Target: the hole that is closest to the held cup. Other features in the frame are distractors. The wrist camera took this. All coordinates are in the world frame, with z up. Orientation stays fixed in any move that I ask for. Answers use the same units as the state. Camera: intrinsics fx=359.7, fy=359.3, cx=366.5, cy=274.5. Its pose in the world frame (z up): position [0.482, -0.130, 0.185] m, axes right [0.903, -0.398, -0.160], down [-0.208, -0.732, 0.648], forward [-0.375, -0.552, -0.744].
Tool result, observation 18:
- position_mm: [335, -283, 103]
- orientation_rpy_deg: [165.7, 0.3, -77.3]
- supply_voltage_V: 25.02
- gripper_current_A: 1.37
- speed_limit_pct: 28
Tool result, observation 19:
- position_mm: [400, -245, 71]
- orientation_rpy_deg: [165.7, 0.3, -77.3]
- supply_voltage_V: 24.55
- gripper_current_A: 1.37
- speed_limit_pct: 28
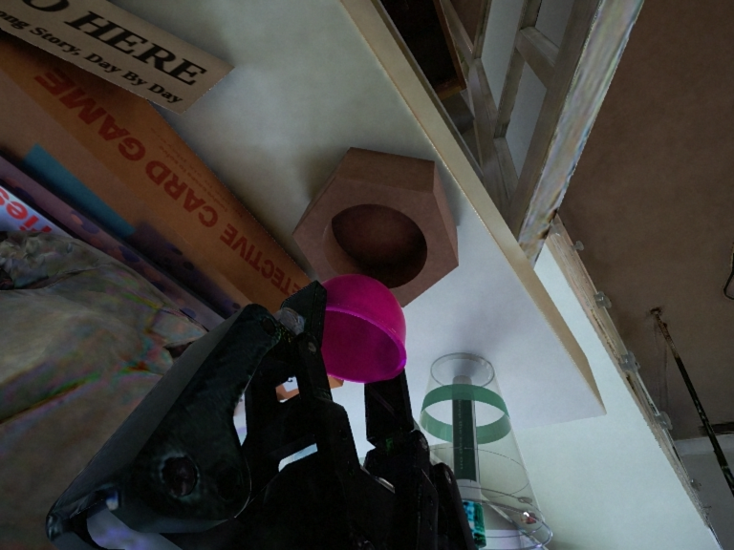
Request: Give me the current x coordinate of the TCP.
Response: 400 mm
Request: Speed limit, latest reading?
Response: 28%
